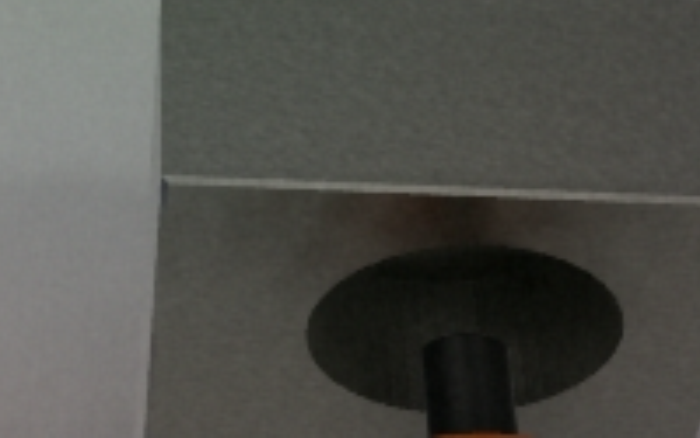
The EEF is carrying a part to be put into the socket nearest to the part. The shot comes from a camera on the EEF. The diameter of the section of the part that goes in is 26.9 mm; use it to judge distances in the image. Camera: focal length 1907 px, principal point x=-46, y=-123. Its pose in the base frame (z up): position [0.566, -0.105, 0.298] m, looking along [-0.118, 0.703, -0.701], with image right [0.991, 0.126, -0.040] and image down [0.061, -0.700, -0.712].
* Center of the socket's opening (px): x=462, y=334
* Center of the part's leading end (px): x=463, y=345
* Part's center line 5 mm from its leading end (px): x=468, y=392
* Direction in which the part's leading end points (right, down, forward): [0.05, -0.83, 0.55]
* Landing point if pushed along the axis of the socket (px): x=462, y=333
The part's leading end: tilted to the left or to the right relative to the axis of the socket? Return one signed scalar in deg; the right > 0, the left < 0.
1.4
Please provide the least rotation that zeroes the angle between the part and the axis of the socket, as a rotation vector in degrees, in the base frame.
[-12, -1, -1]
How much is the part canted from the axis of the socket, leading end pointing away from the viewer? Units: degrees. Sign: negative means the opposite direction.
-11.9
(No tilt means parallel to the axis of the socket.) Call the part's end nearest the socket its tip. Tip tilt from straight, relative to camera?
11.9° toward the camera.
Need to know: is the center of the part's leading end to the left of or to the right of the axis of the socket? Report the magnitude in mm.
0 mm
